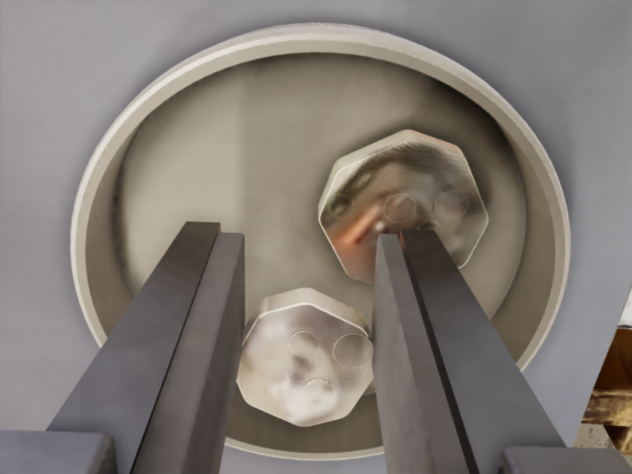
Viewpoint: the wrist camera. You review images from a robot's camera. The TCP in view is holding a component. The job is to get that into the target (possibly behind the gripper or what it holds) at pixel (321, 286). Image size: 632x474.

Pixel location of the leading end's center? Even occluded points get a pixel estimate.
x=304, y=349
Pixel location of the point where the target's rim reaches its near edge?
x=321, y=49
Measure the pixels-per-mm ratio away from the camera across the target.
6.1
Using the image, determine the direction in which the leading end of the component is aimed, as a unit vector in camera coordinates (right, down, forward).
[0.00, -0.39, 0.92]
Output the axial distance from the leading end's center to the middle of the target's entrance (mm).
10.1 mm
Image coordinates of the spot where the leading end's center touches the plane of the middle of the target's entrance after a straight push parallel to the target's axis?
x=305, y=304
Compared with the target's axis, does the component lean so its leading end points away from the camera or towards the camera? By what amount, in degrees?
away, 6°
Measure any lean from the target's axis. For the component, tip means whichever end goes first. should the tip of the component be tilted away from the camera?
no
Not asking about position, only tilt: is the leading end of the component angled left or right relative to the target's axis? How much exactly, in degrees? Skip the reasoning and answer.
0°
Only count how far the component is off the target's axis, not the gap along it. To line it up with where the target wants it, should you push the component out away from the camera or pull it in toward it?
Pull in
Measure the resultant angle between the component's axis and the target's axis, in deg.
6°
